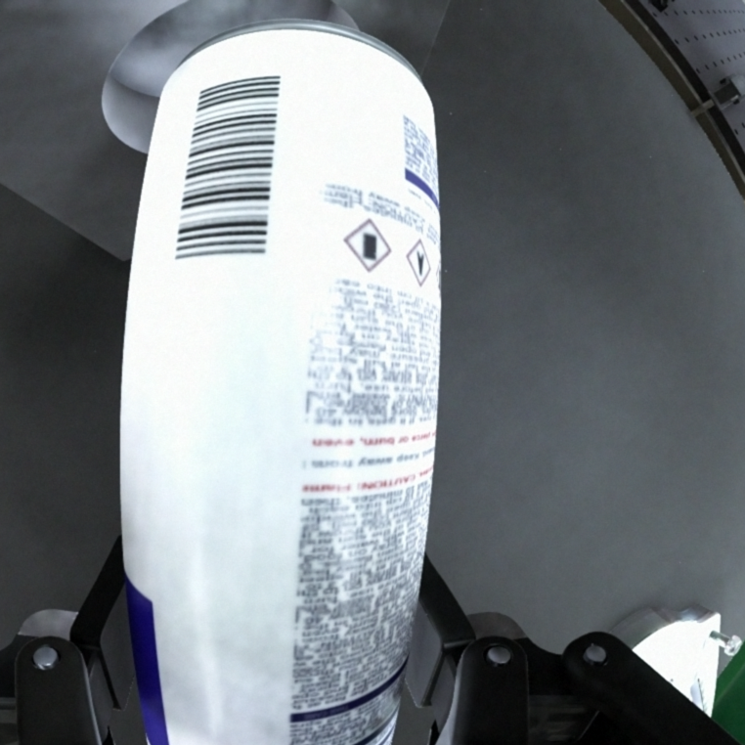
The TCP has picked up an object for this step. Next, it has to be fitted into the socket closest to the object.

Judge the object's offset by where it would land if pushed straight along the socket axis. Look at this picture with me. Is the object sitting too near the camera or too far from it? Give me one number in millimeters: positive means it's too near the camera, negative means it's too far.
-2 mm
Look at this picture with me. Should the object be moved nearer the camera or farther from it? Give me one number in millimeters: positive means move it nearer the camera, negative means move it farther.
+2 mm
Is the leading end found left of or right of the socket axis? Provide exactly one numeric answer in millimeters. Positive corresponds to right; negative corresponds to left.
11
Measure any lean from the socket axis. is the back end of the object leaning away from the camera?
no
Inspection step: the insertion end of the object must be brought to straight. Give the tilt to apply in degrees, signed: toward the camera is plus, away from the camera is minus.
3°
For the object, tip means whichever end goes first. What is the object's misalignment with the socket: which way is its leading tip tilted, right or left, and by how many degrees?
Right, 20 degrees
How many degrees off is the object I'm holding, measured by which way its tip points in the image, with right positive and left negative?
20°
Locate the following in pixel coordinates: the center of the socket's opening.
(236, 87)
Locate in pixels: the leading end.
(297, 106)
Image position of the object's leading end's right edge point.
(426, 108)
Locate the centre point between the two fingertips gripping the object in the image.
(271, 563)
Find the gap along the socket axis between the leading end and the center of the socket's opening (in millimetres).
10
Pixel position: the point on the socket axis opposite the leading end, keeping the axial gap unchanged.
(246, 118)
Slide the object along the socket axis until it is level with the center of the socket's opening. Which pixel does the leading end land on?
(285, 76)
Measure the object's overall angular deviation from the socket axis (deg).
20
